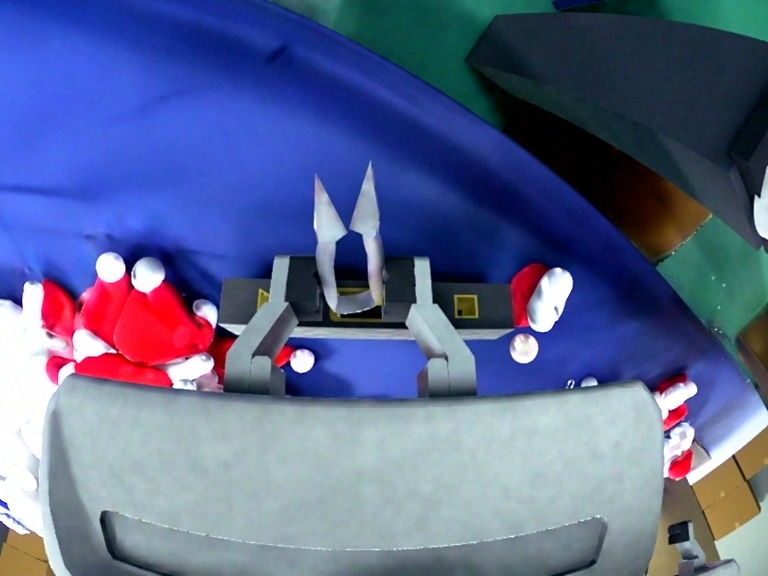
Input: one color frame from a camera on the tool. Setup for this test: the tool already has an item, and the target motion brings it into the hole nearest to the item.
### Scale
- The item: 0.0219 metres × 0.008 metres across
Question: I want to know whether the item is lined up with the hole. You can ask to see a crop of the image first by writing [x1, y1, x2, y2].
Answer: [280, 200, 430, 350]
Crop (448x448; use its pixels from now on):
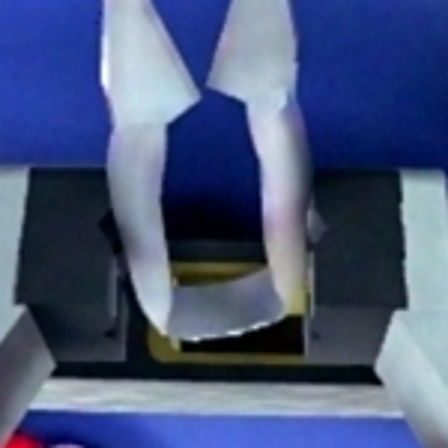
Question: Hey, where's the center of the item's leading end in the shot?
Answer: (222, 310)
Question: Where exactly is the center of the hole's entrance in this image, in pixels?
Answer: (257, 313)
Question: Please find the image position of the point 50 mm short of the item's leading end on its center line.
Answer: (211, 183)
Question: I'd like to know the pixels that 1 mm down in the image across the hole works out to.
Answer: 6.4
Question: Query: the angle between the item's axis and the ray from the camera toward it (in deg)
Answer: 15.6 deg
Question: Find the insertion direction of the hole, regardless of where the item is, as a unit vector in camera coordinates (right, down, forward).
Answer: [-0.06, 0.30, 0.95]
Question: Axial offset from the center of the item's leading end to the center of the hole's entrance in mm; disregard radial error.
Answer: Can't tell exactly when looking along the axis: probably 0 to 13 mm. A side view would help.
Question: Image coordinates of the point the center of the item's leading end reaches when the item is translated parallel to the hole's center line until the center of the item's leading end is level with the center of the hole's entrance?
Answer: (222, 314)
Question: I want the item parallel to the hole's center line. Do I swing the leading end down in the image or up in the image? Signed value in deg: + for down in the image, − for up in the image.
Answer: -0.6
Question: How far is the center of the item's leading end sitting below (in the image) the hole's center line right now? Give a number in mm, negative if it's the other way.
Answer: 0.2
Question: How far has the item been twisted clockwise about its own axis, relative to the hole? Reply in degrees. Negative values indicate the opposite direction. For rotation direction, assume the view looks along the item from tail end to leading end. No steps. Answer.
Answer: -11.4
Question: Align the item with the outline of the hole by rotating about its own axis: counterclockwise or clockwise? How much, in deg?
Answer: clockwise, 11.4 deg
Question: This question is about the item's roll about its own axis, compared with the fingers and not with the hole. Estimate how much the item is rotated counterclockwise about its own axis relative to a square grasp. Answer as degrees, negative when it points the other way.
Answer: 10.9
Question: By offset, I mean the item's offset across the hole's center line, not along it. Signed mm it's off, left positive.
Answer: 5.2 mm
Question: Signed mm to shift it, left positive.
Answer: -5.2 mm
